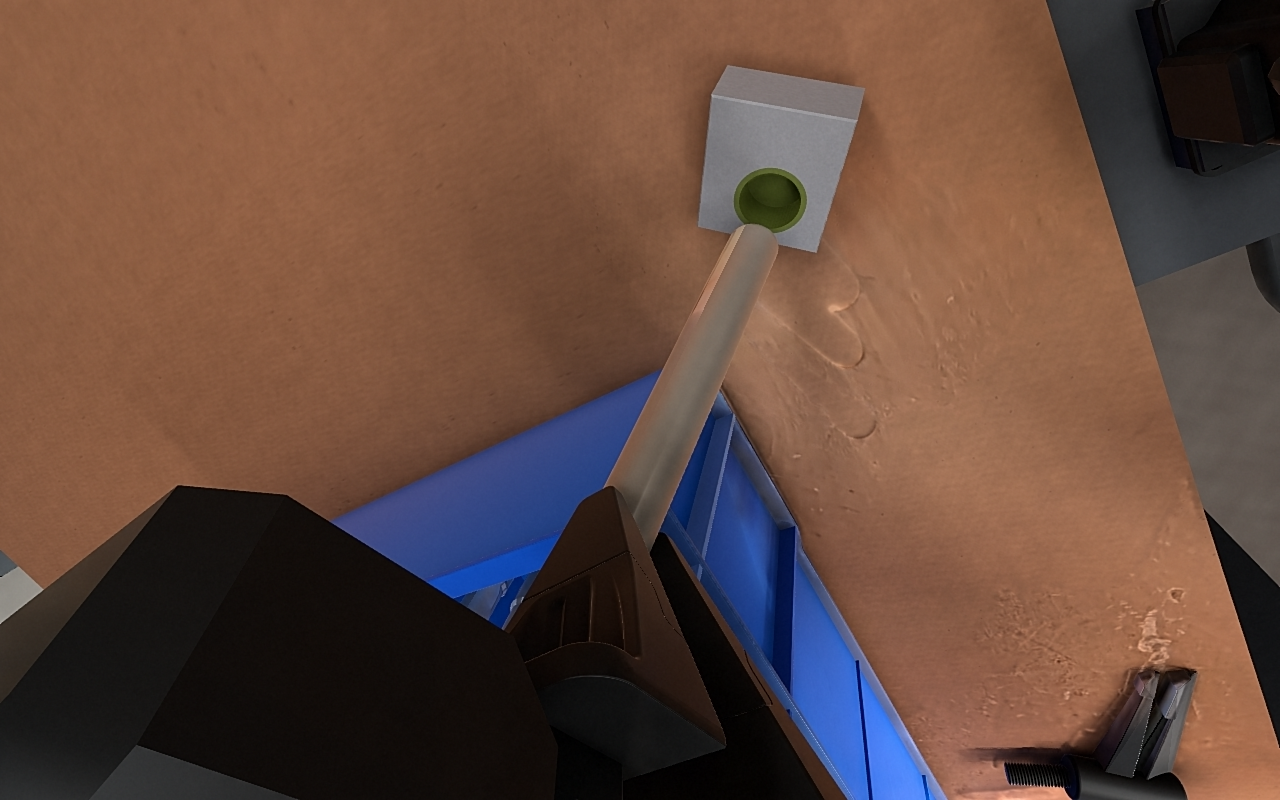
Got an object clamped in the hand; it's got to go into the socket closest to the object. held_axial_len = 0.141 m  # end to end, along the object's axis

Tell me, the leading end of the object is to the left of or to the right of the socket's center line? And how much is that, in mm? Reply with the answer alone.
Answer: 0.1 mm left
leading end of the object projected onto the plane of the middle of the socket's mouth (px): x=767, y=205
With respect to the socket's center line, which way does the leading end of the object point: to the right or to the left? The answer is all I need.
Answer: right
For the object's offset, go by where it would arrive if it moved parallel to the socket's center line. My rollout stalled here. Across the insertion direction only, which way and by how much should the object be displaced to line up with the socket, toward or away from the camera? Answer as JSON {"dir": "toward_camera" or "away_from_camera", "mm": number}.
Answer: {"dir": "toward_camera", "mm": 1.7}
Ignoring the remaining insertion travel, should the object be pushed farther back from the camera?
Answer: No.
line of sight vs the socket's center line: 34°
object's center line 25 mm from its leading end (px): x=733, y=289
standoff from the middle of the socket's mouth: 23.4 mm
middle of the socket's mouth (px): x=769, y=202
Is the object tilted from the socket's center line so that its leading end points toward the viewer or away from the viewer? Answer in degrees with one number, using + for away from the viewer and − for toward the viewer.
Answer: -5
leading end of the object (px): x=754, y=242
